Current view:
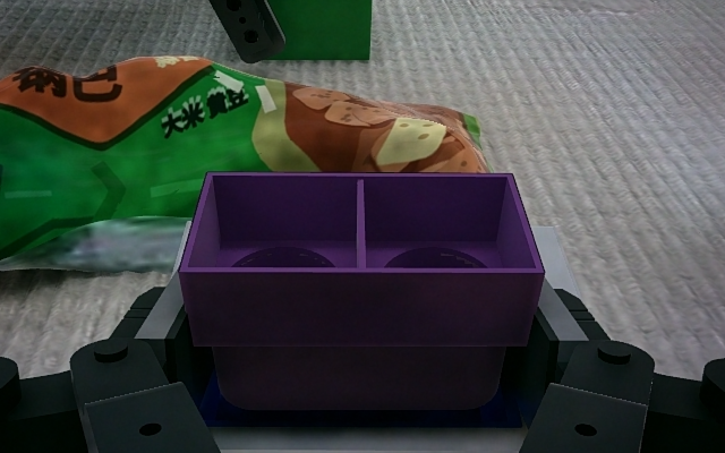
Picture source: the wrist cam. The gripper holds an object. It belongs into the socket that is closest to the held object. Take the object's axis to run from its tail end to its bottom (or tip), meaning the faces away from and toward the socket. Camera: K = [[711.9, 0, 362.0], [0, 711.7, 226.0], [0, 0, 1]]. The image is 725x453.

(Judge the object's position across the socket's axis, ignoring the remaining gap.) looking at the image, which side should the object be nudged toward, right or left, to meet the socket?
left
